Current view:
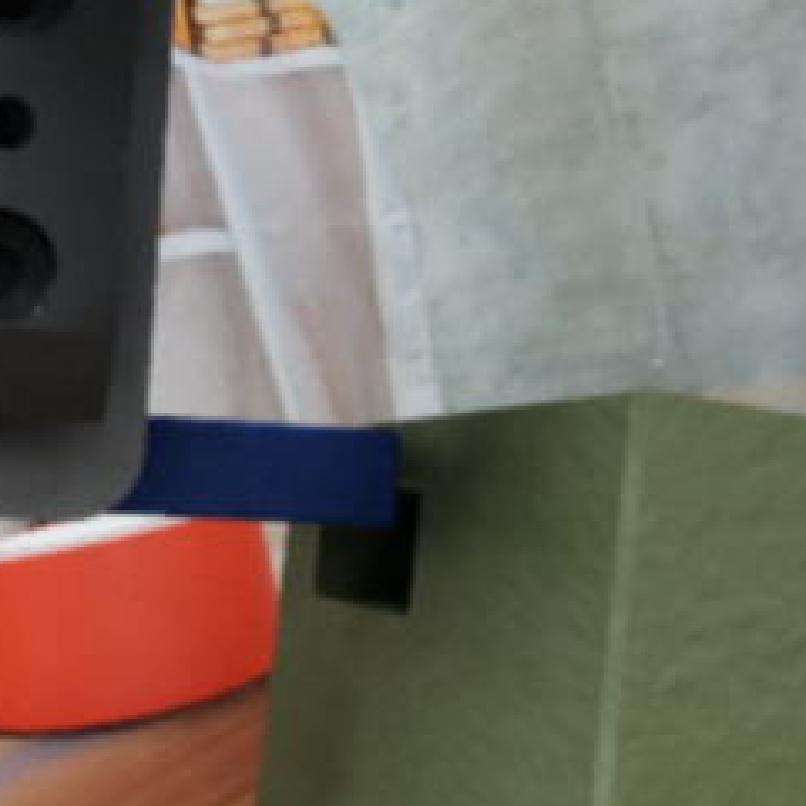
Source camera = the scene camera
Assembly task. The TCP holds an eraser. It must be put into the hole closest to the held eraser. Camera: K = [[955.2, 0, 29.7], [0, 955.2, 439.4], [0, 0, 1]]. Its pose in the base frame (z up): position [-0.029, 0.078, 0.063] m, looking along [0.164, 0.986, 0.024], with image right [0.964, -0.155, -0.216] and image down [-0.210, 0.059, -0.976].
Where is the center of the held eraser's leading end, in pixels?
(361, 473)

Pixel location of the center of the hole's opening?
(363, 540)

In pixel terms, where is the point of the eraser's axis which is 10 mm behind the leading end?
(243, 467)

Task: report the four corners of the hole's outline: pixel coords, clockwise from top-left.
(326, 477), (423, 475), (408, 617), (312, 594)

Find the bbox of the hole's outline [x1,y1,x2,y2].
[312, 475, 423, 617]

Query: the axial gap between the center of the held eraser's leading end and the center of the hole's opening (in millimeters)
0.8 mm

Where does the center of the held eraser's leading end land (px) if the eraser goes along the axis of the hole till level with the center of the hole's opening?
(370, 475)

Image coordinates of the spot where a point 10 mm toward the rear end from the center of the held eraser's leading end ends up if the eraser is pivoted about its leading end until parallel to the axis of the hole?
(244, 455)

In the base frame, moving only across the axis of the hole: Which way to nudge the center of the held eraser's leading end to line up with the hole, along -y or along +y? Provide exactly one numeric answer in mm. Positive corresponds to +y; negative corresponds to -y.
0.1

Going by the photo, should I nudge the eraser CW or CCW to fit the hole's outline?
Nudge it 5° CCW.

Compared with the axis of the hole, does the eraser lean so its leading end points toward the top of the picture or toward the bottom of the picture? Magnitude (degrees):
Up, 5 degrees

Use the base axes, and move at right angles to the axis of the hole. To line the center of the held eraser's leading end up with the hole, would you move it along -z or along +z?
-z

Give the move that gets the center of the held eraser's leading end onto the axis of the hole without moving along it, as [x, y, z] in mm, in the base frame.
[-1.9, 0.1, -5.0]

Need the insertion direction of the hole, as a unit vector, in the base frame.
[0.94, 0.00, -0.35]

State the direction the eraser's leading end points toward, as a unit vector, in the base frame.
[0.96, 0.00, -0.26]

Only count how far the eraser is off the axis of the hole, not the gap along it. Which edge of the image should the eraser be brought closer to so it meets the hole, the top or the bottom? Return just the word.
bottom

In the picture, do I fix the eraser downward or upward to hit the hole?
Fix it downward in the picture.

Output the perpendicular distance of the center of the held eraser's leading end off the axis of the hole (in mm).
5.3 mm

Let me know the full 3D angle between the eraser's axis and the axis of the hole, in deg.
5 degrees
